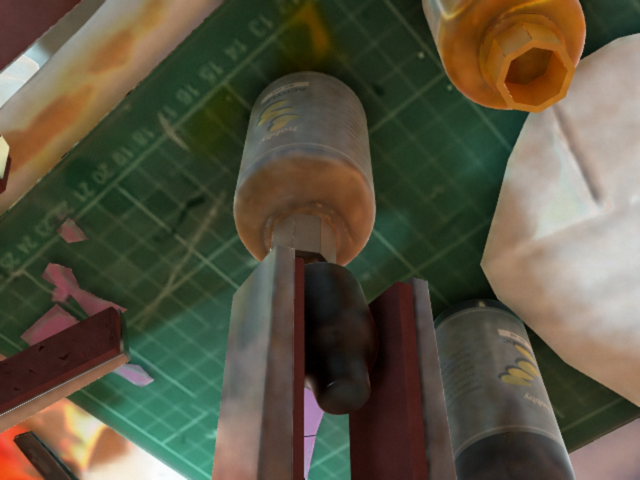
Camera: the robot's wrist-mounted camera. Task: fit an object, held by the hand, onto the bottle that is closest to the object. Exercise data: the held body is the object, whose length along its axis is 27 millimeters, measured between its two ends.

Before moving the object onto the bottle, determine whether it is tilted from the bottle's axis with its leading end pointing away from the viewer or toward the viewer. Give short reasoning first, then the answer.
Leading end at (314, 298)
20 mm back along its center line: (336, 369)
If it were straight, that would be at (313, 366)
The difference has a component of 3.8 px away from the viewer
At about 4.07 px/mm, that's 3.8 / 4.07 = 0.9 mm
Its tail end leans asin(0.9 / 20) = 3° that way, so its leading end points toward the viewer
Final answer: toward

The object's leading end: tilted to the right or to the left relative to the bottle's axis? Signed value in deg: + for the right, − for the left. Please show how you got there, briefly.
Leading end at (314, 298)
20 mm back along its center line: (336, 369)
If it were straight, that would be at (313, 366)
The difference has a component of 23.1 px to the right
At about 5.5 px/mm, that's 23.1 / 5.5 = 4.2 mm
Its tail end leans asin(4.2 / 20) = 12° that way, so its leading end points to the left
Final answer: -12

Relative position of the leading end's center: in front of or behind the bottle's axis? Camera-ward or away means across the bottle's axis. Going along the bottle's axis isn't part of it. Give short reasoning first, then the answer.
Leading end at (314, 298), bottle at (301, 278)
Gap along the axis ≈ 4.9 mm
Pushed straight on, it lands at (315, 284)
Its miss has a component of 5.1 px away from the viewer
Scale that way ≈ 3.85 px/mm
Offset = 5.1 / 3.85 = 1.3 mm
Final answer: behind
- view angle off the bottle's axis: 36°
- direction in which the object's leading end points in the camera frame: [-0.20, -0.58, 0.79]
